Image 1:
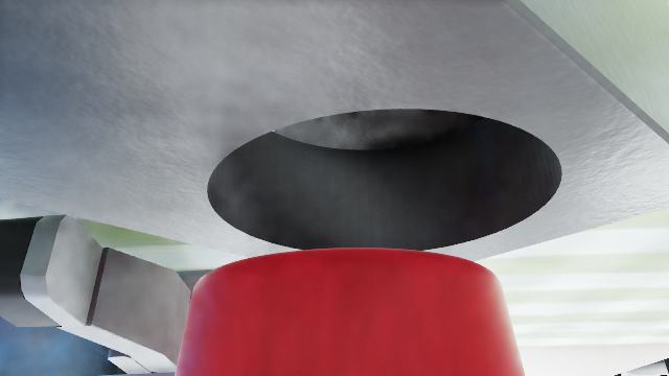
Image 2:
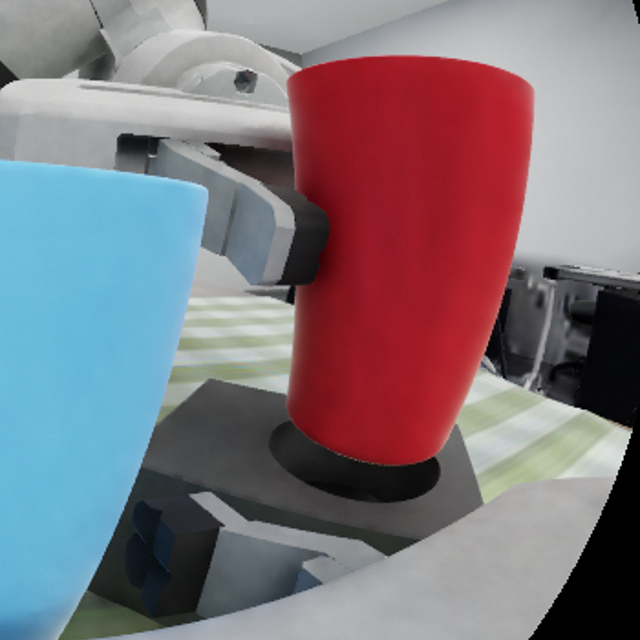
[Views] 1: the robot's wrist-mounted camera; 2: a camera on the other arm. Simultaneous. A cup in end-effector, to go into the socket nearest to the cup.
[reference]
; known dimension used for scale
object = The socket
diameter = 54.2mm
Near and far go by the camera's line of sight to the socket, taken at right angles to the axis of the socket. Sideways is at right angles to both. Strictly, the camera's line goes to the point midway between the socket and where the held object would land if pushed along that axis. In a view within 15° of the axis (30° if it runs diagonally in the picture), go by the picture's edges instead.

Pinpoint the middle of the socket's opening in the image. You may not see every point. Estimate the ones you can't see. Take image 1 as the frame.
[381, 201]

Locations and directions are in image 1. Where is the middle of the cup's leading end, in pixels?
[346, 284]

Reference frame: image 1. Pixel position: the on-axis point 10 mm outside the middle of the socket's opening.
[384, 262]

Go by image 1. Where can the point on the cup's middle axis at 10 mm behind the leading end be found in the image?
[347, 349]

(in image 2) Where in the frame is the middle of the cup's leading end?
[365, 423]

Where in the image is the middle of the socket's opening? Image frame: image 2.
[355, 452]

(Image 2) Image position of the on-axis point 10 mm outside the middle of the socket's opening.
[365, 419]

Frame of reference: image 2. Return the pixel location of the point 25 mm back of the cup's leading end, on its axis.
[390, 328]

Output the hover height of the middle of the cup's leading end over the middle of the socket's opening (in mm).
11.8

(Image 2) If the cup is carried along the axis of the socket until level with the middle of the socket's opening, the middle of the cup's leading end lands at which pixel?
[352, 464]

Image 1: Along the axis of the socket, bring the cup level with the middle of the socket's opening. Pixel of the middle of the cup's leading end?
[344, 215]

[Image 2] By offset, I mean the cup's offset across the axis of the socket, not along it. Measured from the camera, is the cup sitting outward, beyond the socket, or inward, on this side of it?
Inward

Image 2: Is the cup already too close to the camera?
Yes

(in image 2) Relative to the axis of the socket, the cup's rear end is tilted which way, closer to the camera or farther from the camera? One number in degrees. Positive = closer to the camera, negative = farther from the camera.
2

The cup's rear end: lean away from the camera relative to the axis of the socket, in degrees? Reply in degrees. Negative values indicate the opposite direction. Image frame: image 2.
-2

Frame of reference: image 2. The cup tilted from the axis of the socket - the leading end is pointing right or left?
left

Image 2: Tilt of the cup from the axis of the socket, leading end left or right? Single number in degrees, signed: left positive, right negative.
2
